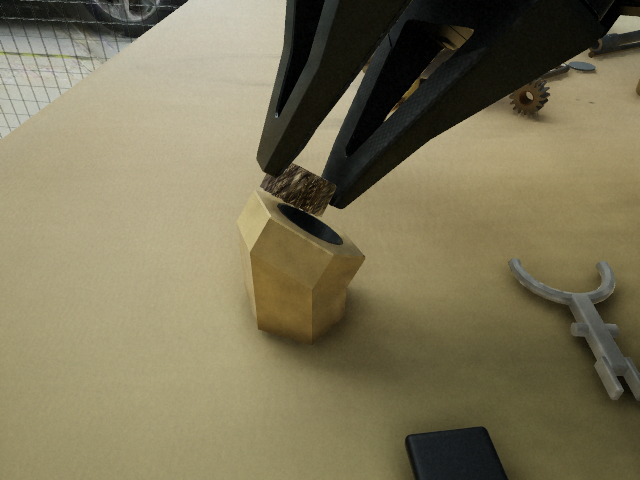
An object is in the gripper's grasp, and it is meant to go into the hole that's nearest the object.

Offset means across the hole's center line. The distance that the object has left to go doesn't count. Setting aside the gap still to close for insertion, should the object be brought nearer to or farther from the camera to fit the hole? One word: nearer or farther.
farther
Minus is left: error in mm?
-8.7 mm
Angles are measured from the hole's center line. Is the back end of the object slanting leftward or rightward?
It slants leftward.
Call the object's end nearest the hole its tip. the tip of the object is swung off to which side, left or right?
right
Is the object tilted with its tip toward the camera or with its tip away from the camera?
It's tilted 7° with its tip toward the camera.
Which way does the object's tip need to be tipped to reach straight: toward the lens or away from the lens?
Away from the lens, by 7°.
